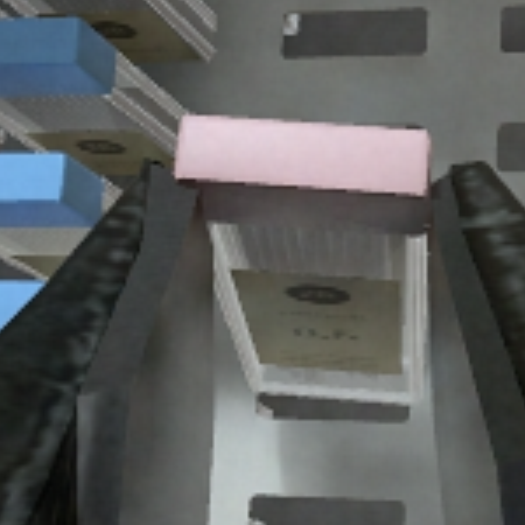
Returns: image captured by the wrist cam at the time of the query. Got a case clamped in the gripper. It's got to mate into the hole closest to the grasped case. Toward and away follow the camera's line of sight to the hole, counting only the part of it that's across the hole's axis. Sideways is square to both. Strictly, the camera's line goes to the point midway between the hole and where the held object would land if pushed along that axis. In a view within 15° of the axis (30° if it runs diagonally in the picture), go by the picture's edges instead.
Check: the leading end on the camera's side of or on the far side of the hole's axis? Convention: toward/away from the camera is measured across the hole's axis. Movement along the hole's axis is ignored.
Camera's side

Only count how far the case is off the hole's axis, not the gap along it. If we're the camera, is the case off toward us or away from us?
toward us

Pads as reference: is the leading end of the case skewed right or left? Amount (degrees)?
Right, 2°

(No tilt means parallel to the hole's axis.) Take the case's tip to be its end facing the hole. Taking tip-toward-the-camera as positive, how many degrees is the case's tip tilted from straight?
-10 degrees

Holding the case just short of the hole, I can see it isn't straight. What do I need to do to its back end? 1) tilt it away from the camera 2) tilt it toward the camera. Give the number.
1

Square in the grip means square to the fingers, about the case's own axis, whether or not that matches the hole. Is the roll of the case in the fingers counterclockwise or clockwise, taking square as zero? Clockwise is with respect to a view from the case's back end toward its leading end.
Clockwise

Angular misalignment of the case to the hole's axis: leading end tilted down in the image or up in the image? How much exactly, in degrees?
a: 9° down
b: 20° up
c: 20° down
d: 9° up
a

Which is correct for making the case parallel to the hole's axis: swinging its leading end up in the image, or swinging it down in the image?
Up
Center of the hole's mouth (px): (333, 394)
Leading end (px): (337, 375)
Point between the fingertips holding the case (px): (307, 154)
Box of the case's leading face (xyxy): [250, 343, 424, 407]
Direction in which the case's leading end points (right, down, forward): [0.07, 0.37, 0.93]
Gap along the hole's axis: 9.4 mm
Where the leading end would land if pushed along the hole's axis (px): (359, 389)
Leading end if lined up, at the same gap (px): (309, 380)
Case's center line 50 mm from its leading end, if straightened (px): (180, 275)
